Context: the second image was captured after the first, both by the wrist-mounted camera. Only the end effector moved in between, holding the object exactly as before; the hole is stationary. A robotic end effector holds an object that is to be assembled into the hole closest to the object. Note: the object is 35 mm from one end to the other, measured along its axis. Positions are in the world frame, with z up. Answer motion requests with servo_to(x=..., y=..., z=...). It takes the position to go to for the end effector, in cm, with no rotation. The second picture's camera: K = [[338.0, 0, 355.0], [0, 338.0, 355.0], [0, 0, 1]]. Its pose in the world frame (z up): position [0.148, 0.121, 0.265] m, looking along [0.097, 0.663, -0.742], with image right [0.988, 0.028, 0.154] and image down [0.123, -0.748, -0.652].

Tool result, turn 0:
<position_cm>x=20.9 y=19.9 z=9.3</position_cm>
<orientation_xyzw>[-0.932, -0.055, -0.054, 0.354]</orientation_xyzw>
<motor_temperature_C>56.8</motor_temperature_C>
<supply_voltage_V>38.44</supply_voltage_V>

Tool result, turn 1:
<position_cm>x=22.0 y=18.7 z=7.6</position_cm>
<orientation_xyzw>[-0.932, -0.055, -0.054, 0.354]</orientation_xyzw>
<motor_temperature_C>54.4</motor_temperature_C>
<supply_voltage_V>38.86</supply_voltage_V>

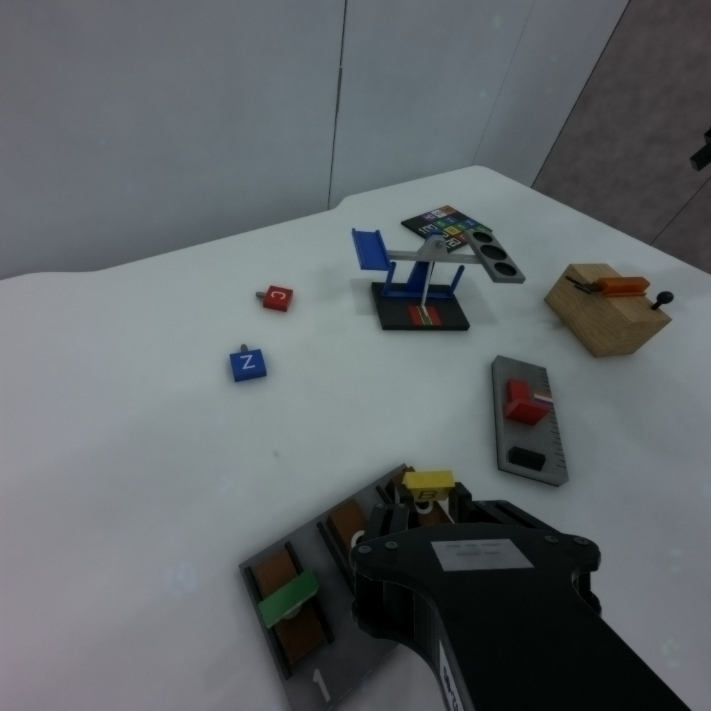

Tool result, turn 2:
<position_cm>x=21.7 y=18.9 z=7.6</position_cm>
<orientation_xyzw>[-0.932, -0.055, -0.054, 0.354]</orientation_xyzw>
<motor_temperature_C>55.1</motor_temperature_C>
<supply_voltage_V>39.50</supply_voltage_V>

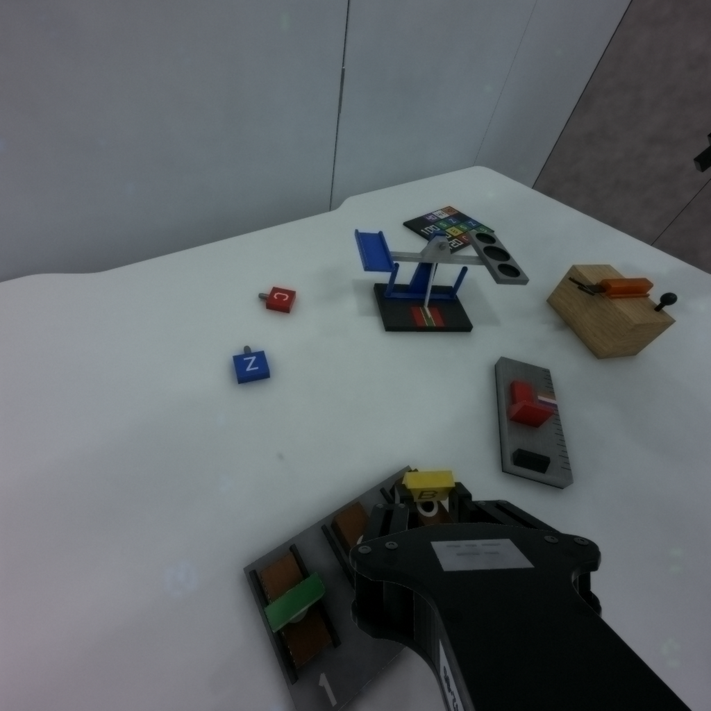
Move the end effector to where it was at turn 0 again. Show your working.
Now at x=21.7 y=18.9 z=7.6
Move by x=-0.8 y=1.0 z=1.7
x: 21.7 - 0.8 = 20.9
y: 18.9 + 1.0 = 19.9
z: 7.6 + 1.7 = 9.3
Answer: servo_to(x=20.9, y=19.9, z=9.3)
